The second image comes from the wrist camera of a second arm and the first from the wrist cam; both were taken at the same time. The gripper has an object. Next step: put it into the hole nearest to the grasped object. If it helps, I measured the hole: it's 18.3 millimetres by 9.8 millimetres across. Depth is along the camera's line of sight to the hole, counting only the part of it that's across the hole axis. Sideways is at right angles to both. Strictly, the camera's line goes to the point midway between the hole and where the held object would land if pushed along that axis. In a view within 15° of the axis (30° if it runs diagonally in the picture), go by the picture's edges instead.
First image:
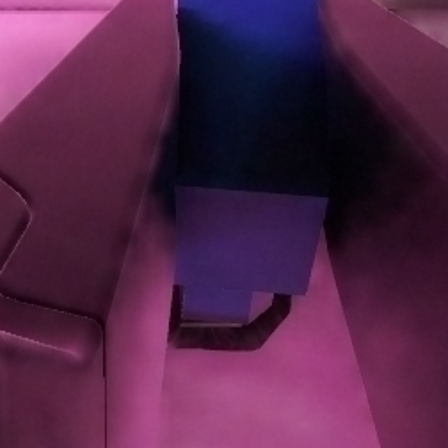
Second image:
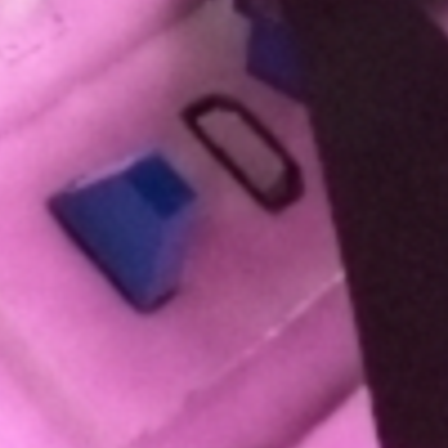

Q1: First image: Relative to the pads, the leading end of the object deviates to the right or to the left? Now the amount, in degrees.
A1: 0 degrees

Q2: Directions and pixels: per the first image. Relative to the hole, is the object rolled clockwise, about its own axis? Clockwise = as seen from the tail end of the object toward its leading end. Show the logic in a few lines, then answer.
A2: Across its leading end, its midline runs from (187, 234) to (272, 241)
Matched to the hole, that would run from (187, 237) to (272, 237)
So it's rolled about 5° clockwise
Answer: Yes

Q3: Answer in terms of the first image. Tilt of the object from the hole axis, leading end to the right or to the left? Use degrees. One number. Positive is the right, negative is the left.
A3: 0

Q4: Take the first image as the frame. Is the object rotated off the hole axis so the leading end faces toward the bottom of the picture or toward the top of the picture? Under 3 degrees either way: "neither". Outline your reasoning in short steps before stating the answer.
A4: Leading end at (229, 237)
20 mm back along its center line: (244, 118)
If it were straight, that would be at (249, 232)
The difference has a component of 116.3 px toward the top of the picture
At about 12.8 px/mm, that's 116.3 / 12.8 = 9.1 mm
Its tail end leans asin(9.1 / 20) = 27° that way, so its leading end points toward the bottom of the picture
Answer: Down

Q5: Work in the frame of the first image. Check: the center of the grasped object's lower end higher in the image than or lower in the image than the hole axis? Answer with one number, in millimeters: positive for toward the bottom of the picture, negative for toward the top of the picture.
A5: +0.4

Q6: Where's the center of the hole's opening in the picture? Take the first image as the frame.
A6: (223, 237)

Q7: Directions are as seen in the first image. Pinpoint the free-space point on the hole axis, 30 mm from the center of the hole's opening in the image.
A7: (249, 230)

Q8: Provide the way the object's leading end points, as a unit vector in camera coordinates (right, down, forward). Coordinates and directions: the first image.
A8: [0.01, 0.67, 0.74]

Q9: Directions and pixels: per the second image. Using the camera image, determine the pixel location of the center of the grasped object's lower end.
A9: (299, 86)

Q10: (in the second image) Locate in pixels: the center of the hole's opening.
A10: (248, 149)

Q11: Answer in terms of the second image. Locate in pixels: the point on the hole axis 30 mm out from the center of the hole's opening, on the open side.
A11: (333, 39)

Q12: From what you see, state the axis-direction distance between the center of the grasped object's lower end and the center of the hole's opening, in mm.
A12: 18.7

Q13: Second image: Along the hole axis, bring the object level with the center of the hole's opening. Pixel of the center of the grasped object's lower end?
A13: (247, 153)

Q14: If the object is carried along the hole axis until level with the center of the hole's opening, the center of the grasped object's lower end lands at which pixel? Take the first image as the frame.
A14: (216, 241)

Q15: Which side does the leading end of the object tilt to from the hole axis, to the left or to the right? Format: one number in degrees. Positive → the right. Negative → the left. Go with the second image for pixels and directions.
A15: +26

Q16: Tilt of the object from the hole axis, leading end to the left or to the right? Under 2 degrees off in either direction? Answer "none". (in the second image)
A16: Right
